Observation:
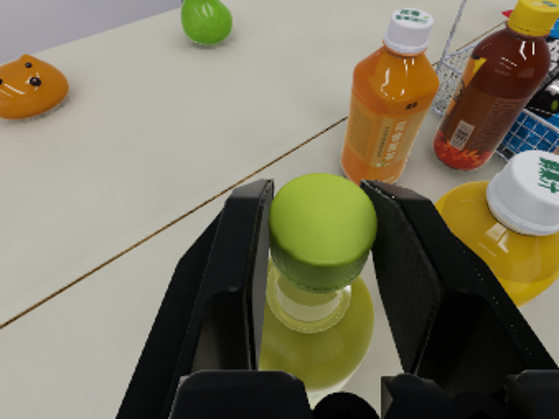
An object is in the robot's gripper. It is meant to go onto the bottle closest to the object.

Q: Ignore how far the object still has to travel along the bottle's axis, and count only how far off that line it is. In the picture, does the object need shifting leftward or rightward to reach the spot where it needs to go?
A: It needs shifting leftward.
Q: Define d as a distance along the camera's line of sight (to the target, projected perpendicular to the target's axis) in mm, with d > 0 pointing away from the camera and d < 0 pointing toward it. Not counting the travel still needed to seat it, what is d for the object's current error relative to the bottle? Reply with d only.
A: 1.7
